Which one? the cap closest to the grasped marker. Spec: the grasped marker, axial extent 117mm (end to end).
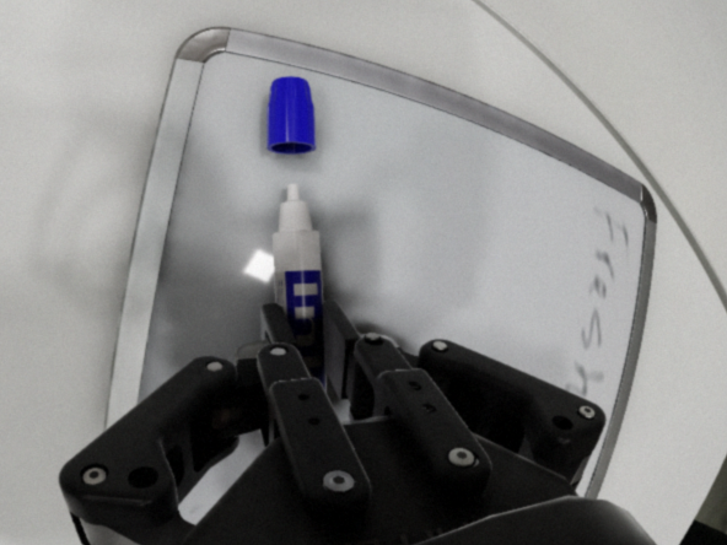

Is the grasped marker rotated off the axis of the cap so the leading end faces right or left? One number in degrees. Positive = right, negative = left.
-3

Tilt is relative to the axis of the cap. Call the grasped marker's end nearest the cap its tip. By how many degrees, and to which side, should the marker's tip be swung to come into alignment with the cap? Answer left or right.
3 degrees, right

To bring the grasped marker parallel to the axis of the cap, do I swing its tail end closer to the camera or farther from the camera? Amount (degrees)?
farther, 2°

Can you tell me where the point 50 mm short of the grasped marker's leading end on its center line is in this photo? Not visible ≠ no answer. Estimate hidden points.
(299, 318)

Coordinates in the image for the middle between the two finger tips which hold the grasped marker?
(297, 324)

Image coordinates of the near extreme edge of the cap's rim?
(291, 142)

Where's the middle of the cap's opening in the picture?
(291, 148)

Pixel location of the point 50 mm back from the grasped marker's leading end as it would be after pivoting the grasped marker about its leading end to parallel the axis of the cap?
(292, 317)

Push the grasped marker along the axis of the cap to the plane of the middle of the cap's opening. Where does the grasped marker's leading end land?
(292, 150)

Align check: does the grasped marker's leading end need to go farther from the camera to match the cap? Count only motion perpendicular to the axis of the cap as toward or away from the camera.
no

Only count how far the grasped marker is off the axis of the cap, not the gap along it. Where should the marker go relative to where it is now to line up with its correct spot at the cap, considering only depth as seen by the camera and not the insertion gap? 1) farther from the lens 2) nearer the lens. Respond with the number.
2

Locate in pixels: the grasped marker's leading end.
(292, 185)

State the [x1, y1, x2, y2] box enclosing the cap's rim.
[271, 142, 311, 153]
